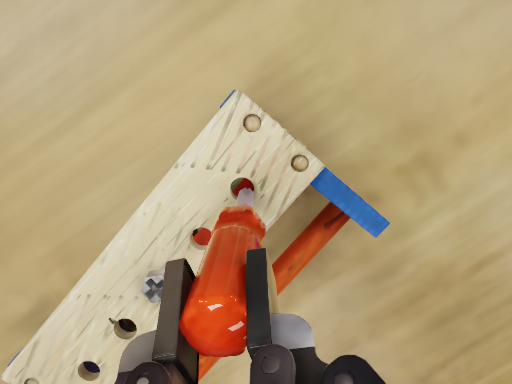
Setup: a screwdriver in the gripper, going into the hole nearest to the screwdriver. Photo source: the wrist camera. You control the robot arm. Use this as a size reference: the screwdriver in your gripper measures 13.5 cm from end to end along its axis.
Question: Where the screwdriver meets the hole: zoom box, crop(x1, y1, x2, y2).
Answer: crop(180, 130, 280, 230)
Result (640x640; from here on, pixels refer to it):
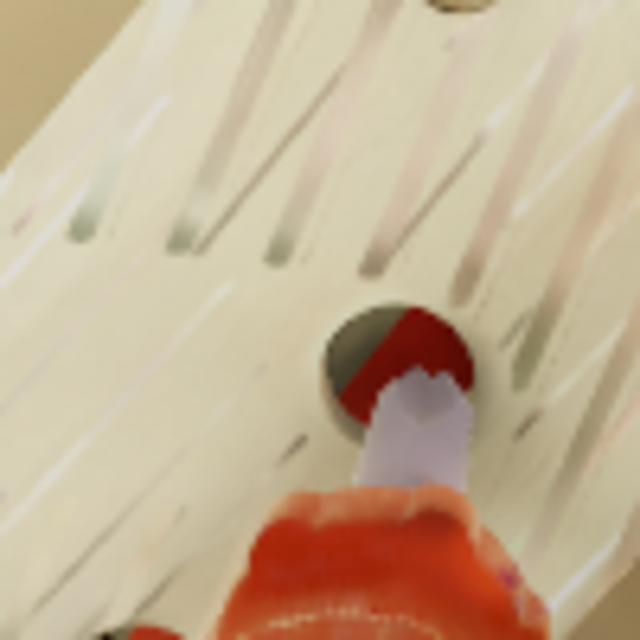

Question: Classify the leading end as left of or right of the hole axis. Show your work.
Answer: Leading end at [428, 389], hole at [397, 380]
Gap along the axis ≈ 2.1 mm
Pushed straight in, it lands at [429, 385]
Its miss has a component of 32.5 px right
Scale that way ≈ 10.47 px/mm
Offset = 32.5 / 10.47 = 3.1 mm
So: right

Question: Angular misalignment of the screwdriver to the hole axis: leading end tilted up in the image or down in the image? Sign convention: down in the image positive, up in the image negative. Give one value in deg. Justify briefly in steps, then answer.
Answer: Leading end at [428, 389]
50 mm back along its center line: [387, 598]
If it were straight, that would be at [412, 513]
The difference has a component of 86.0 px down in the image
At about 12.6 px/mm, that's 86.0 / 12.6 = 6.8 mm
Its tail end leans asin(6.8 / 50) = 8° that way, so its leading end points up in the image
So: -8

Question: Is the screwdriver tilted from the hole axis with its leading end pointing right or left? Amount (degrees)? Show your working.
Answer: Leading end at [428, 389]
50 mm back along its center line: [387, 598]
If it were straight, that would be at [412, 513]
The difference has a component of 25.7 px left
At about 12.99 px/mm, that's 25.7 / 12.99 = 2.0 mm
Its tail end leans asin(2.0 / 50) = 2° that way, so its leading end points right
So: right, 2 degrees

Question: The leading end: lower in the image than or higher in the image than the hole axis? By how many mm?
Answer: lower, 0.5 mm

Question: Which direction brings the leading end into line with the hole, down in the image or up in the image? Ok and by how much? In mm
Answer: up, 0.5 mm
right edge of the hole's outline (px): [474, 380]
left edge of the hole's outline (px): [319, 380]
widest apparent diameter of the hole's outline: 155 px
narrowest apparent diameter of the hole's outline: 149 px
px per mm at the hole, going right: 10.5
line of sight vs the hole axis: 11 degrees
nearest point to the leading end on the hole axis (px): [396, 384]
